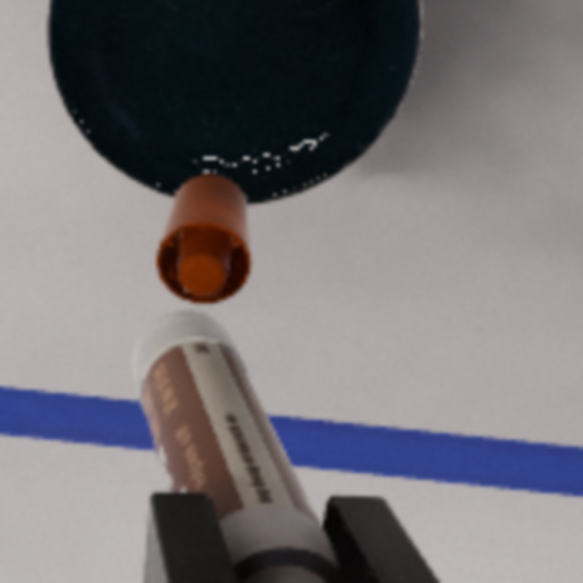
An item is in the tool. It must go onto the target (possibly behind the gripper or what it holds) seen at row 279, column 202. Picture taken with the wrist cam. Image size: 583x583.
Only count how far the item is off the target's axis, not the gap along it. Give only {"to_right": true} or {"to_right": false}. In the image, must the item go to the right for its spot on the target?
{"to_right": true}

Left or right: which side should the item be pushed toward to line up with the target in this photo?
right

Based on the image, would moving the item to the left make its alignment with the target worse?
Yes

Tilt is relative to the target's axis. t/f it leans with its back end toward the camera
true

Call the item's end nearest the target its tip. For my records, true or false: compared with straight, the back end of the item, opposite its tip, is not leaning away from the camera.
True

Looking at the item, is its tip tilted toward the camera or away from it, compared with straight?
away

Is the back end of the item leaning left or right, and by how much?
Right, 8.8°

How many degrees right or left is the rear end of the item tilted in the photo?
8.8° right.
